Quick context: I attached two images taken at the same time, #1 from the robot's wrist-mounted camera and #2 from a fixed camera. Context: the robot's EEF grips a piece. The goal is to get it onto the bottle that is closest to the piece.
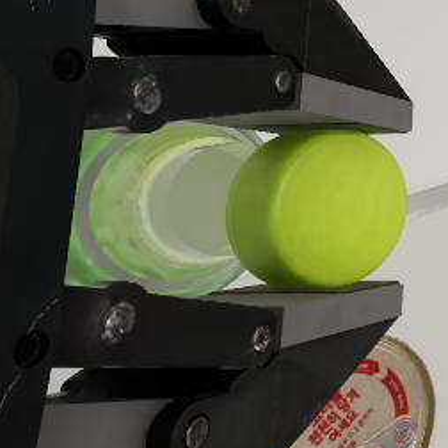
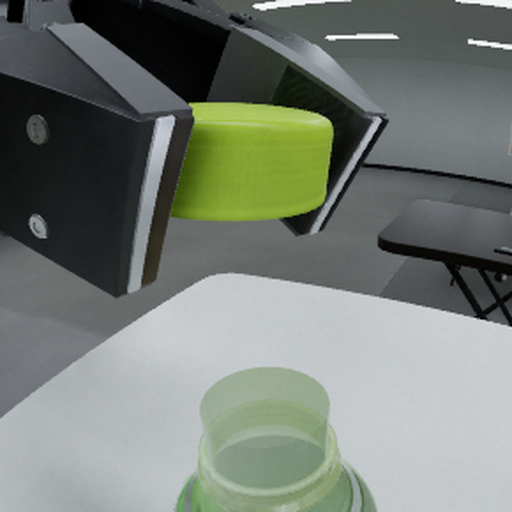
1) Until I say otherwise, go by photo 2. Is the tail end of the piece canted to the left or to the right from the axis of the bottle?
Right
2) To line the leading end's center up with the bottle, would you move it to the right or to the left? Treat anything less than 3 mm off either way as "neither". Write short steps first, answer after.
Leading end at [227, 187], bottle at [264, 402]
Gap along the axis ≈ 40.8 mm
Pushed straight on, it lands at [243, 402]
Its miss has a component of 20.7 px to the left
Scale that way ≈ 5.08 px/mm
Offset = 20.7 / 5.08 = 4.1 mm
Answer: Right
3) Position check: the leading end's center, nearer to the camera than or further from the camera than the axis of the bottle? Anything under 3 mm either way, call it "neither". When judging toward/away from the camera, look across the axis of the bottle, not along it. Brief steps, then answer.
Photo 2: leading end at [227, 187], bottle at [264, 402]
Photo 1: leading end at [304, 207], bottle at [232, 198]
Let g be the gap along the axis, d the offset away from photo 2's camera, and s the offset to the right in photo 2
s ≈ -4.1 mm
In photo 2 it looks 32.7 mm out along the axis: 0.79 g + 0.61 d + 0.02 s = 32.7
In photo 1 it looks 11.9 mm out along the axis: 0.37 g - 0.68 d + 0.63 s = 11.9
Solving: g = 40.8 mm, d = 0.9 mm
Answer: neither
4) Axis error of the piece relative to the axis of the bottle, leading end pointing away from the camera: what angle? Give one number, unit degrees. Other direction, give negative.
7
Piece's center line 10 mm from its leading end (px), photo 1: [338, 207]
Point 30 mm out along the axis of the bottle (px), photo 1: [295, 195]
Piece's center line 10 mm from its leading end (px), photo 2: [230, 124]
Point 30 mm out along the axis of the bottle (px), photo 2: [256, 253]
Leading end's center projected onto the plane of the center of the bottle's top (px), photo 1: [215, 211]
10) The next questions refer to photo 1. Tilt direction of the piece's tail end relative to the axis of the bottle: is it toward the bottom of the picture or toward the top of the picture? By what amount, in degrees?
1 deg down
